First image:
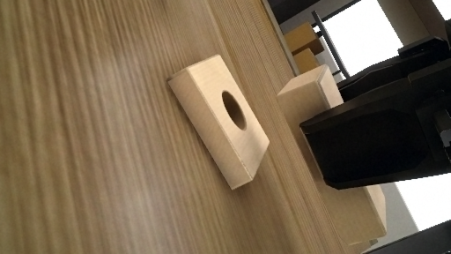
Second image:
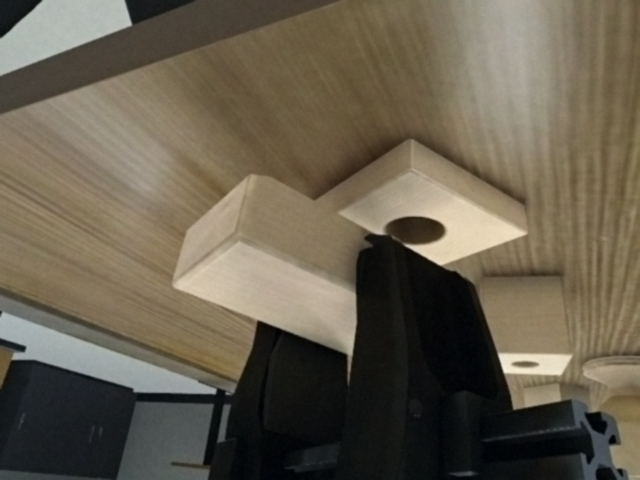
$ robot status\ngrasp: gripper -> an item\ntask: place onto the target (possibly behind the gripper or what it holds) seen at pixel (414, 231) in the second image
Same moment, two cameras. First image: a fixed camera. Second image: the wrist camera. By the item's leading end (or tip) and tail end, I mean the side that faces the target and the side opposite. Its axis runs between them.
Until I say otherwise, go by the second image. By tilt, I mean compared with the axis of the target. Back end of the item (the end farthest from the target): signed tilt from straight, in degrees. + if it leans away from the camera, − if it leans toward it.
-6°
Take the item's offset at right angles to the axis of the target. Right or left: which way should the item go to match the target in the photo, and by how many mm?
Right, 21.6 mm
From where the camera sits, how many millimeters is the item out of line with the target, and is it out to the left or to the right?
21.6 mm, to the left
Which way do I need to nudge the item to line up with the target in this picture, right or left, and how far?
Right, 21.6 mm
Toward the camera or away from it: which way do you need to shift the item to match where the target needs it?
Away
